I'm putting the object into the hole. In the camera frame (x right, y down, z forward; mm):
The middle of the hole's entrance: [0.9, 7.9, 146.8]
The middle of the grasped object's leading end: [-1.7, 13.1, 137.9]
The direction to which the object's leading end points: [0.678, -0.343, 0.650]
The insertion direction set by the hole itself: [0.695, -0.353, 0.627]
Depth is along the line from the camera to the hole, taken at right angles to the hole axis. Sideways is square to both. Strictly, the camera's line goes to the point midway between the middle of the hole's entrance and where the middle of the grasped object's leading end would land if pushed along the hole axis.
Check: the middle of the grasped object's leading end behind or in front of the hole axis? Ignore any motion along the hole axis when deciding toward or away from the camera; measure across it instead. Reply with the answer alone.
in front
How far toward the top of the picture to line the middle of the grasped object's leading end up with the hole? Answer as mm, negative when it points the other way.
+4
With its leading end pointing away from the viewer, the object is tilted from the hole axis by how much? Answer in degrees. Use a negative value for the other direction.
+2
